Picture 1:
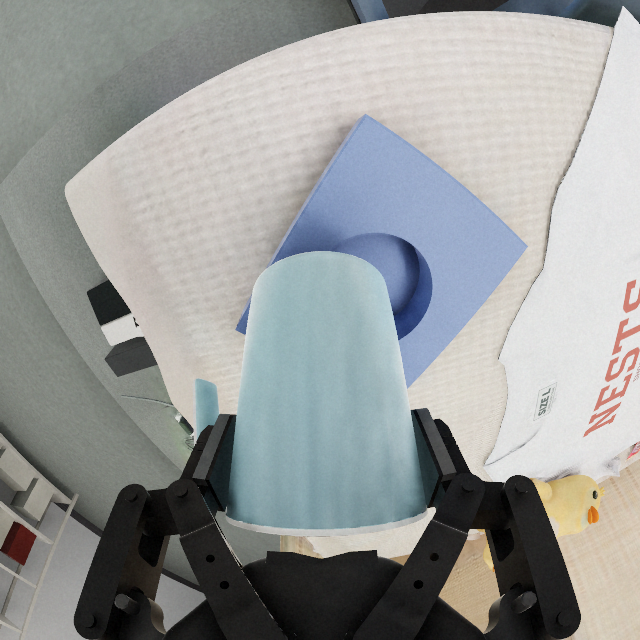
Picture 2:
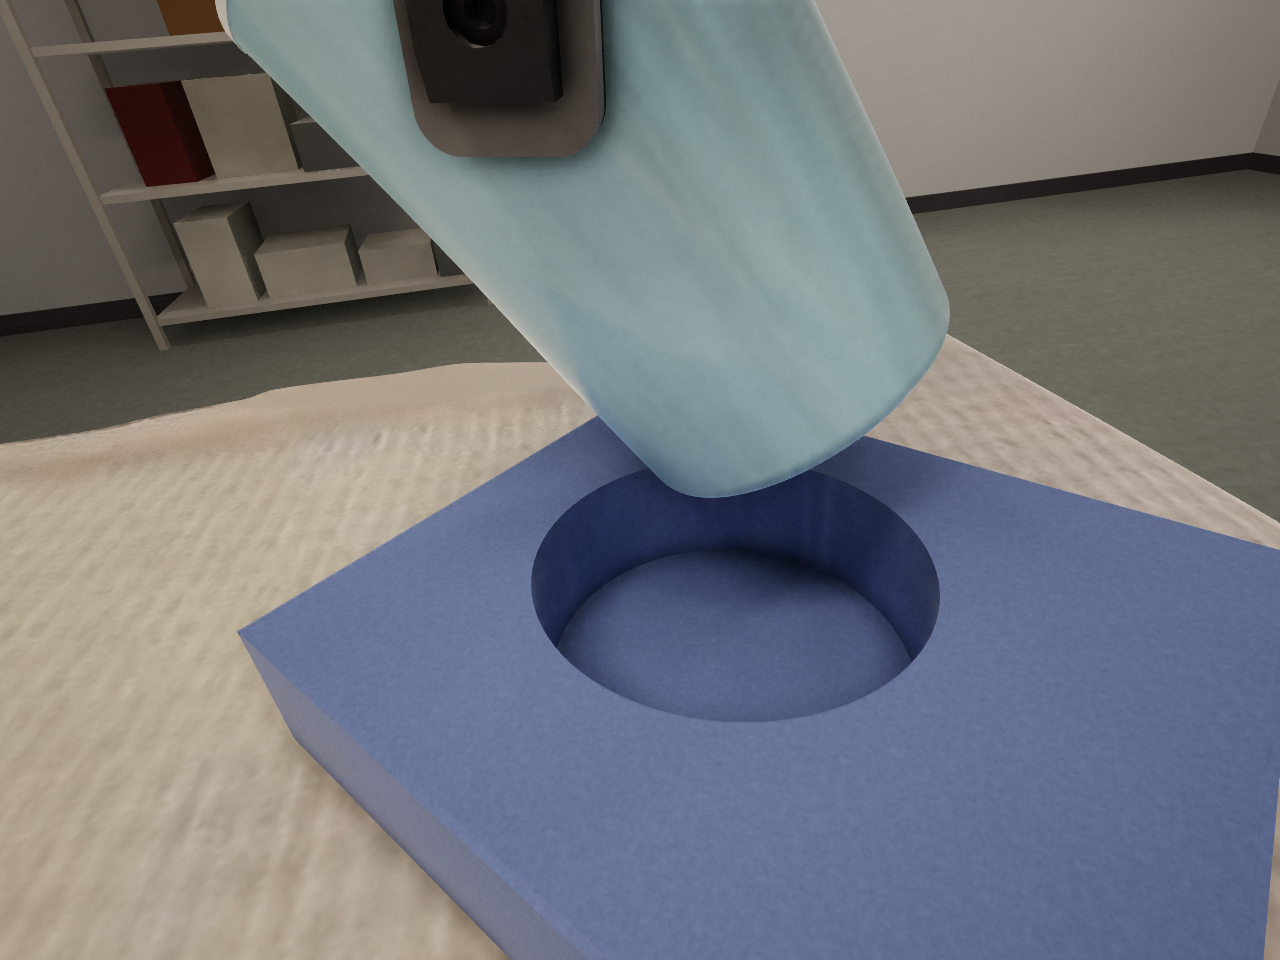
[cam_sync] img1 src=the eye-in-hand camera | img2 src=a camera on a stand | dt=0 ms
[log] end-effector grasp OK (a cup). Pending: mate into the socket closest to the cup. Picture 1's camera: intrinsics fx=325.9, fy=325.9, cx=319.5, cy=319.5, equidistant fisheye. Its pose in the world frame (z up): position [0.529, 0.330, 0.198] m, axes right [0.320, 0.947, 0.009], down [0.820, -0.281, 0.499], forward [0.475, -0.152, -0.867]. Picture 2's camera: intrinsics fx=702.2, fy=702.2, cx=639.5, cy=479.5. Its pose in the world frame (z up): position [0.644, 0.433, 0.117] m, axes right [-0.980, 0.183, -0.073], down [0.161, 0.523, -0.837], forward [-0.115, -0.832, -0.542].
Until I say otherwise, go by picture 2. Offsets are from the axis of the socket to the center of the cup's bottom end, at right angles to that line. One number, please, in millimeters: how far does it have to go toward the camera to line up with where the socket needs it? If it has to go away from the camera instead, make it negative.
+30 mm

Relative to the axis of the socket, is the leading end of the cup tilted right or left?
Right

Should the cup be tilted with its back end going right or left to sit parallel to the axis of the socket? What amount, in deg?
Right, 33°
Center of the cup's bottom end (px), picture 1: (319,289)
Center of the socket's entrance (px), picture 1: (371,295)
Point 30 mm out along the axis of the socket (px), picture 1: (380,322)
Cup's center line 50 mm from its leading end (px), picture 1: (322,388)
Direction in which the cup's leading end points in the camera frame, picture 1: [-0.03, -0.89, 0.46]
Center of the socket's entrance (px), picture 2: (726,559)
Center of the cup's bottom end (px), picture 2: (795,394)
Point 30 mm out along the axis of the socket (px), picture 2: (725,419)
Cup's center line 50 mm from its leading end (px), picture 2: (651,184)
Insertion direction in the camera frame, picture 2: [0.07, 0.84, 0.54]
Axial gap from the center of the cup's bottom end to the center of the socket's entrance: 20 mm
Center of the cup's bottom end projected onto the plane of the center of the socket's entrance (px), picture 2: (791,475)
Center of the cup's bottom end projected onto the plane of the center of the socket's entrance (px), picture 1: (318,274)
